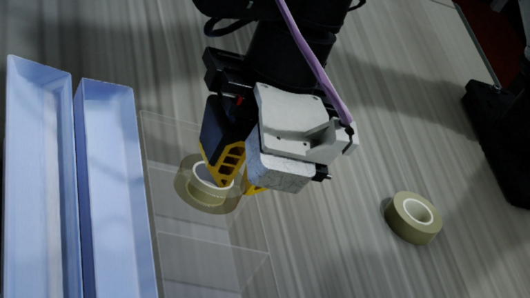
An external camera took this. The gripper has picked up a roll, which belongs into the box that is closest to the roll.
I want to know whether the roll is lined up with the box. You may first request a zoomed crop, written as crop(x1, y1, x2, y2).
crop(70, 68, 300, 298)
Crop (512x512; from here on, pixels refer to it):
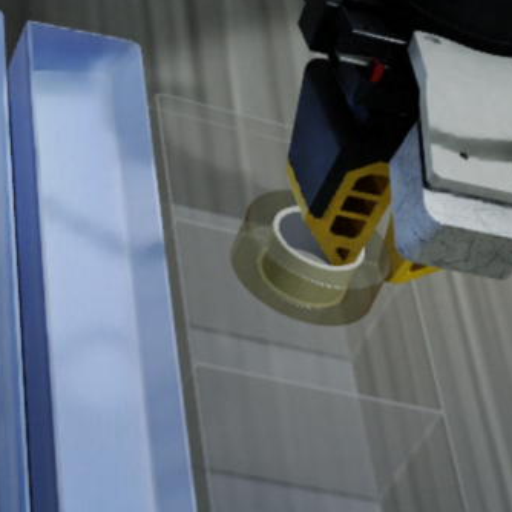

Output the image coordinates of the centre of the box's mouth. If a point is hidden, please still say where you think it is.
[307, 314]

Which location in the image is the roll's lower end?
[301, 275]

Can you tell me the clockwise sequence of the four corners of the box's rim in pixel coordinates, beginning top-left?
[174, 219], [410, 273], [442, 411], [193, 360]

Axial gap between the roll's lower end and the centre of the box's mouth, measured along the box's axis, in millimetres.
7 mm

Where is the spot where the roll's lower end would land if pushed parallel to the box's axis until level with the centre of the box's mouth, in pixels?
[293, 290]

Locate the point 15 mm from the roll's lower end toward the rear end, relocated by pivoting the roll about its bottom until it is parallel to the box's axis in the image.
[319, 246]

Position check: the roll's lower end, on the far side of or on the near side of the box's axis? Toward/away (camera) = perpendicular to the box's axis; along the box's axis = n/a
far side

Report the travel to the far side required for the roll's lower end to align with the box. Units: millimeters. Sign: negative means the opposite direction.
-8

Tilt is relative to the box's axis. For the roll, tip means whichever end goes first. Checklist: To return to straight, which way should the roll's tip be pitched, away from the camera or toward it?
The tip should be pitched 3° away from the camera.

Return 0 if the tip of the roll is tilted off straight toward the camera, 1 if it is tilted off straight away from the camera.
0

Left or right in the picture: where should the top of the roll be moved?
Right
